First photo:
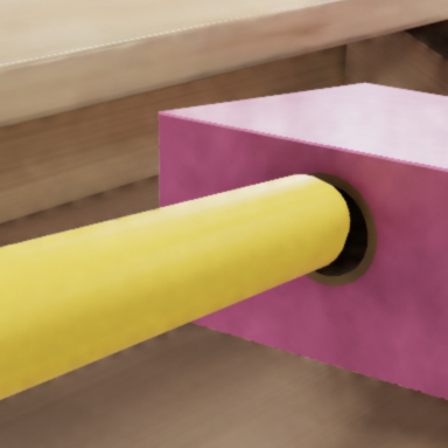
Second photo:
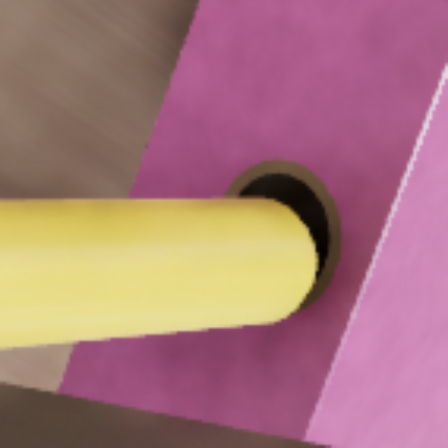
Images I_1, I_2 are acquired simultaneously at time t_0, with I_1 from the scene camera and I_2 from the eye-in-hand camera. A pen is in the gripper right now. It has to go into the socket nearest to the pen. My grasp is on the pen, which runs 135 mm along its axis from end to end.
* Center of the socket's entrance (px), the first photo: (326, 230)
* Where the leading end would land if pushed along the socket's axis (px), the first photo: (334, 211)
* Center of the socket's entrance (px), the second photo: (276, 237)
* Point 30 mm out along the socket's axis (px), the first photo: (182, 284)
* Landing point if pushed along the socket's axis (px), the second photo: (294, 259)
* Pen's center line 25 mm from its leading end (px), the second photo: (152, 268)
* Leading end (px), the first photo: (318, 216)
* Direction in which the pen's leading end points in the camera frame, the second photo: [0.58, 0.09, 0.81]
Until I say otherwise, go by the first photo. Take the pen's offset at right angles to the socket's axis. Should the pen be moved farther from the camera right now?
Yes
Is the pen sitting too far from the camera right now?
No
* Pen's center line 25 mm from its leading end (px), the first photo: (197, 256)
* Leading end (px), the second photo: (276, 260)
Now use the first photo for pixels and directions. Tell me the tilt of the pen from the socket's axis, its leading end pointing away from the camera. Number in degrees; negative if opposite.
1
